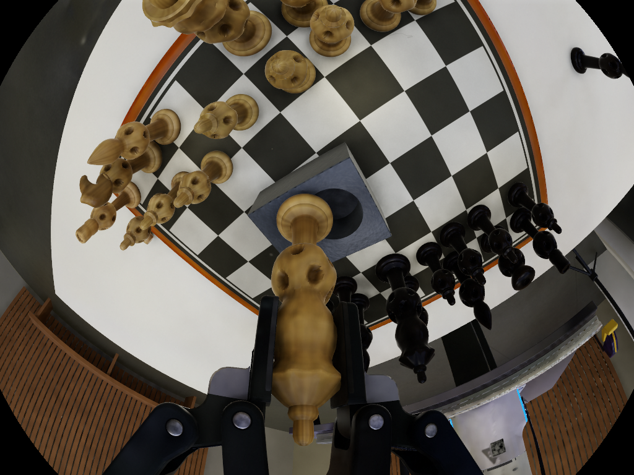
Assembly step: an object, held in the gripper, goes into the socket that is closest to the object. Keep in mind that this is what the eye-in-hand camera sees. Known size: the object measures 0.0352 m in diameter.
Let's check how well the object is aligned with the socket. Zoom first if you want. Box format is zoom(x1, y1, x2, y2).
zoom(130, 145, 460, 475)
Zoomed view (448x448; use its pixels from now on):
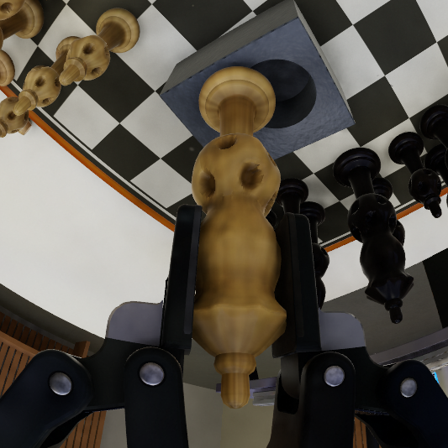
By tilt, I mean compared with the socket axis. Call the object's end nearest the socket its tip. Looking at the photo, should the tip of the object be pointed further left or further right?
It should be pointed further right.
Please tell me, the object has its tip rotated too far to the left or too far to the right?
Too far to the left.
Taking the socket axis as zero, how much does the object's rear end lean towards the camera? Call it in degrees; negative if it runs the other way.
1
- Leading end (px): (237, 99)
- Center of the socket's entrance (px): (276, 96)
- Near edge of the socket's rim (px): (279, 59)
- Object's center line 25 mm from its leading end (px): (237, 130)
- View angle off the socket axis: 30°
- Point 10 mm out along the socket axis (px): (277, 107)
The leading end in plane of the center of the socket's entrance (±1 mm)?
No
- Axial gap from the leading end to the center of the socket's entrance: 4.7 mm
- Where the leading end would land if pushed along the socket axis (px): (238, 94)
